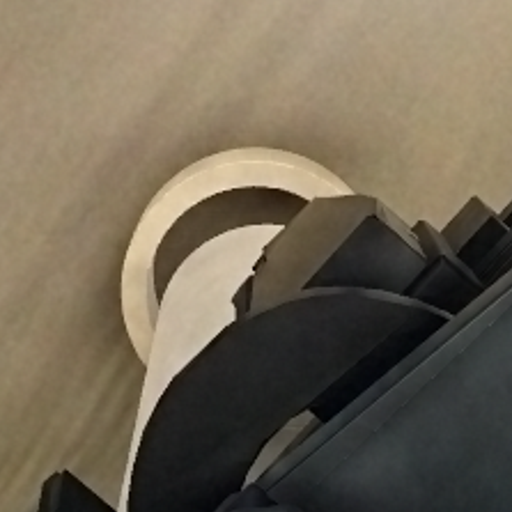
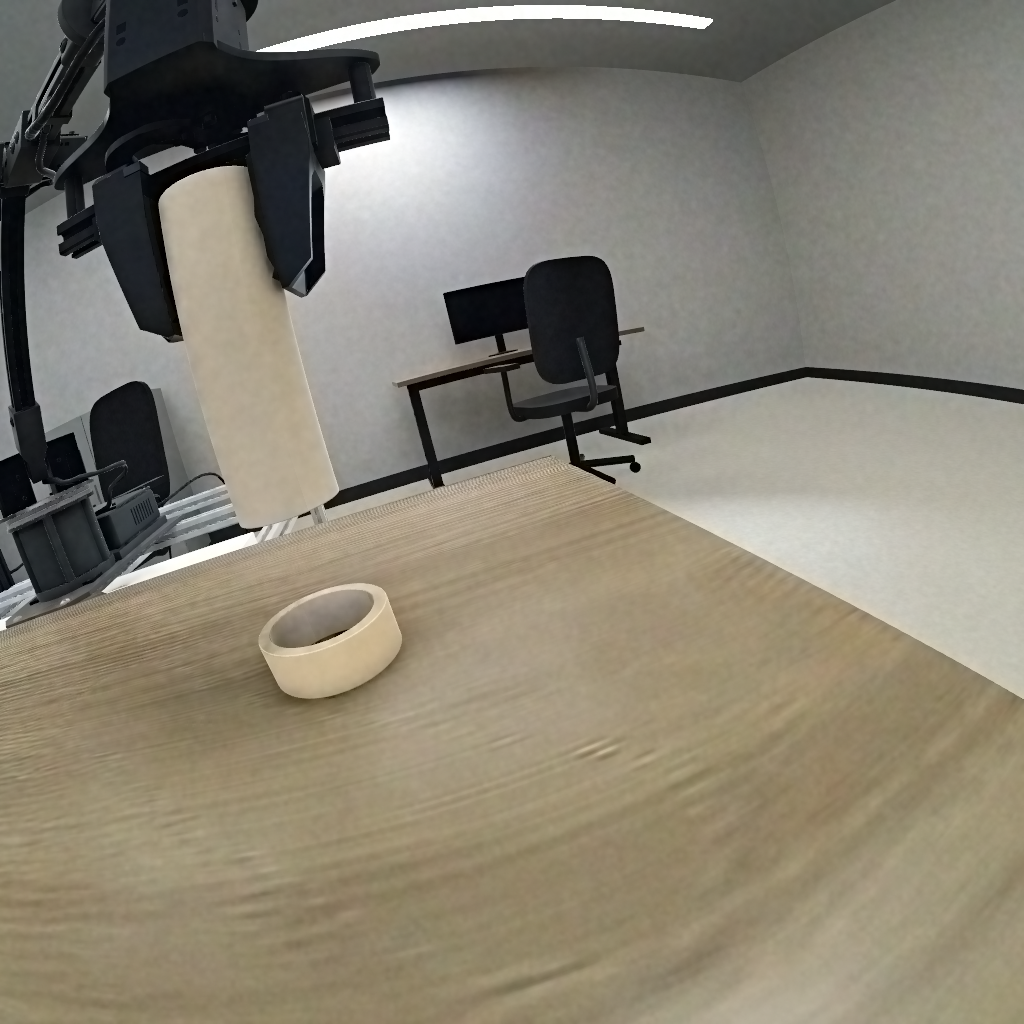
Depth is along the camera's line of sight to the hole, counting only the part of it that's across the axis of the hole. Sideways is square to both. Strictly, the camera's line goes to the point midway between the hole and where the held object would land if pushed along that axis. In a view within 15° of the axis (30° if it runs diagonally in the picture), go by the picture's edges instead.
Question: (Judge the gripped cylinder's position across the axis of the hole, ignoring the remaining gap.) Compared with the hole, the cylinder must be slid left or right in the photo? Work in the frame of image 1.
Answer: Left

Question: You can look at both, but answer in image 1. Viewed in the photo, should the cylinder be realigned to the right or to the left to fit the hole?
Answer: Left

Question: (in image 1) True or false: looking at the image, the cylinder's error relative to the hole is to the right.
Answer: True

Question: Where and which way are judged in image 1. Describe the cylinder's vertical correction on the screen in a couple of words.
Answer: Move it down

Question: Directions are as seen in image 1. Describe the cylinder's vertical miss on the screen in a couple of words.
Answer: Too far up
